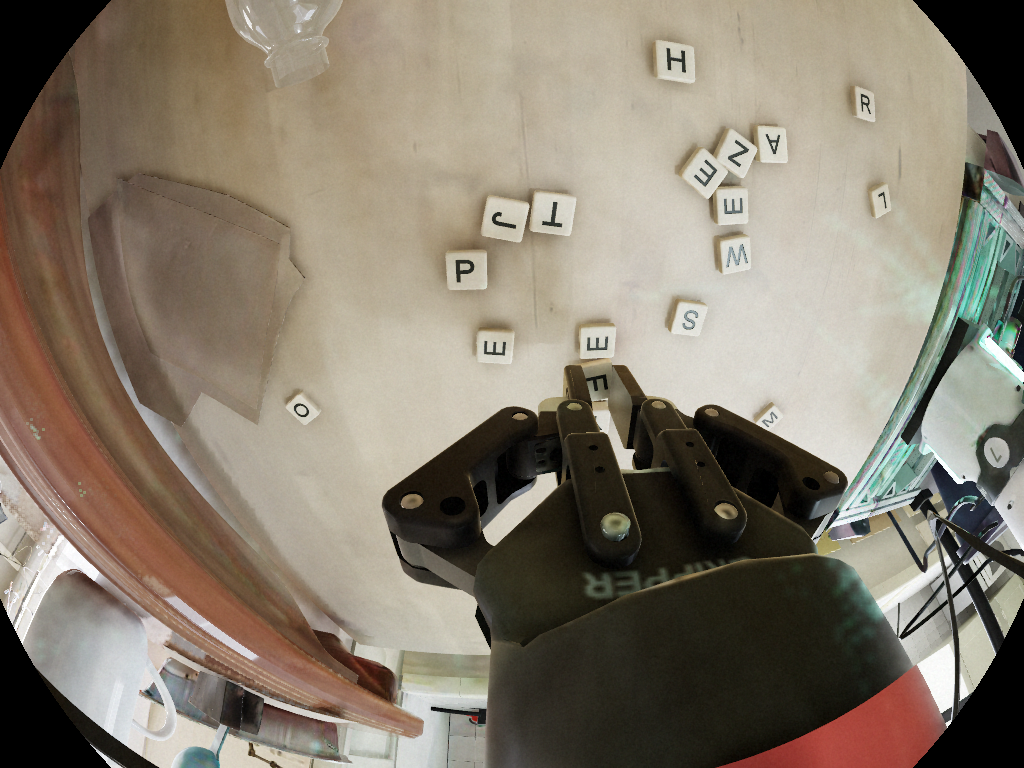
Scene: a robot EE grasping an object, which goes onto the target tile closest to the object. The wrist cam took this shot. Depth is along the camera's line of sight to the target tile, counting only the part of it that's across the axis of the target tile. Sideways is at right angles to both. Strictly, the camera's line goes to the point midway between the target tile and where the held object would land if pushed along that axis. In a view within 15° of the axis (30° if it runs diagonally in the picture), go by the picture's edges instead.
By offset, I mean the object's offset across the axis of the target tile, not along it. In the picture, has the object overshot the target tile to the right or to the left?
It has overshot to the left.

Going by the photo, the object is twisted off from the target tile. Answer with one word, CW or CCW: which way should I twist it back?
CW

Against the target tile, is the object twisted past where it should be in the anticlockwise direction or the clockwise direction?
anticlockwise

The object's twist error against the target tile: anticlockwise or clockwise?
The twist error is anticlockwise.

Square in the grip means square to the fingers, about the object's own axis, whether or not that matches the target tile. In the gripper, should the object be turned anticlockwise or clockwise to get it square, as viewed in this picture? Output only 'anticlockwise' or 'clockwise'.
clockwise

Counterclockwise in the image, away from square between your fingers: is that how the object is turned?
Yes

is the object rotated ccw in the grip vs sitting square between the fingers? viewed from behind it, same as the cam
yes
